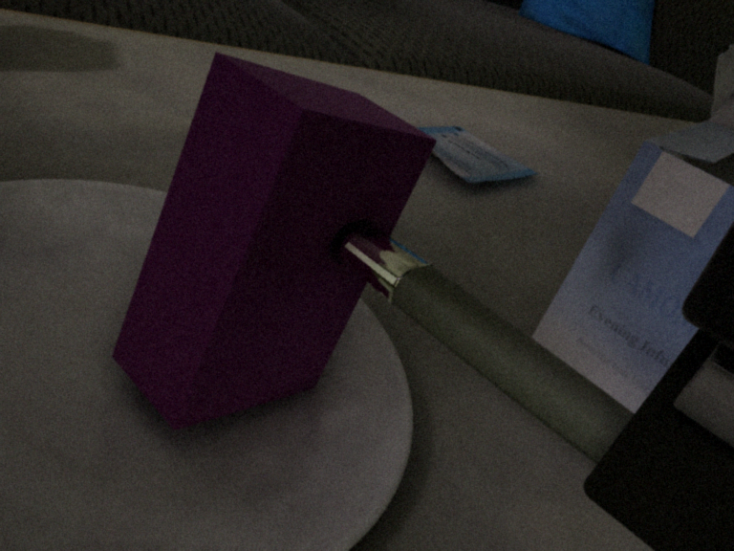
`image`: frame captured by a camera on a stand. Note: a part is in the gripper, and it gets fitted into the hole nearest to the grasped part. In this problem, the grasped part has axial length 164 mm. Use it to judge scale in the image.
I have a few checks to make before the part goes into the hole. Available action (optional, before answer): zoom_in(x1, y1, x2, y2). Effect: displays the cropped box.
zoom_in(240, 120, 620, 500)
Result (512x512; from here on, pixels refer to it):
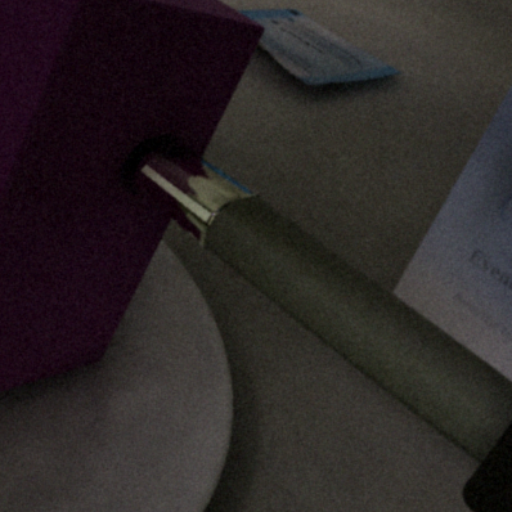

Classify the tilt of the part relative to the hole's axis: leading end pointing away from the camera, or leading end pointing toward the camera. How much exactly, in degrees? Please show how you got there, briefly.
Leading end at (162, 166)
50 mm back along its center line: (406, 359)
If it were straight, that would be at (410, 352)
The difference has a component of 0.5 px away from the camera
At about 1.33 px/mm, that's 0.5 / 1.33 = 0.4 mm
Its tail end leans asin(0.4 / 50) = 0° that way
Answer: 0°

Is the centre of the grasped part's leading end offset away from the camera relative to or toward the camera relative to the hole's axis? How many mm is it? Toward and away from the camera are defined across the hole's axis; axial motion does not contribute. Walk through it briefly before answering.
Leading end at (162, 166), hole at (154, 164)
Gap along the axis ≈ 2.4 mm
Pushed straight in, it lands at (152, 158)
Its miss has a component of 4.9 px toward the camera
Scale that way ≈ 3.04 px/mm
Offset = 4.9 / 3.04 = 1.6 mm
Answer: 1.6 mm toward

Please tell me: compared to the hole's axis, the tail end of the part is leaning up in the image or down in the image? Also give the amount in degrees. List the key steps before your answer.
Leading end at (162, 166)
50 mm back along its center line: (406, 359)
If it were straight, that would be at (410, 352)
The difference has a component of 8.3 px down in the image
At about 7.17 px/mm, that's 8.3 / 7.17 = 1.2 mm
Its tail end leans asin(1.2 / 50) = 1° that way, so its leading end points up in the image
Answer: 1° down

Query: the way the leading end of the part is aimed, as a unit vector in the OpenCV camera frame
[-0.68, -0.56, 0.46]

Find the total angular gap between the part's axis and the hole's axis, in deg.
1
